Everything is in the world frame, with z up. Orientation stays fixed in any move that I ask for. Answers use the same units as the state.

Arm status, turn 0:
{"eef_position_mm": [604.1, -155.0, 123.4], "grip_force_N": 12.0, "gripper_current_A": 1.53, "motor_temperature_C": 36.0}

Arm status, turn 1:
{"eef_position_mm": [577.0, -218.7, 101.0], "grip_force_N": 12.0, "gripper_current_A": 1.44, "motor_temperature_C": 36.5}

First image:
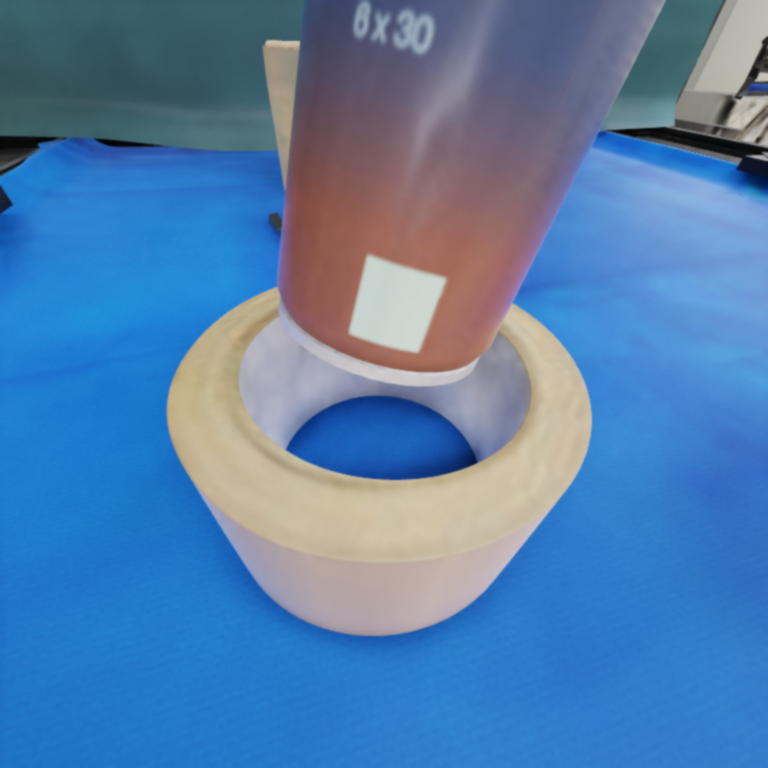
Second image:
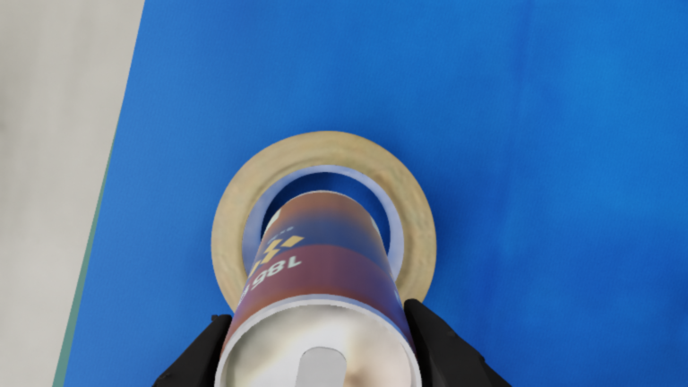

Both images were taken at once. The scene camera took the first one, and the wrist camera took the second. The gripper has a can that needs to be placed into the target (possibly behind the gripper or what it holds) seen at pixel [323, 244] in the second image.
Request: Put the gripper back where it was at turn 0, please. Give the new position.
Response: [604.1, -155.0, 123.4]

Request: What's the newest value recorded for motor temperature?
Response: 36.5 C
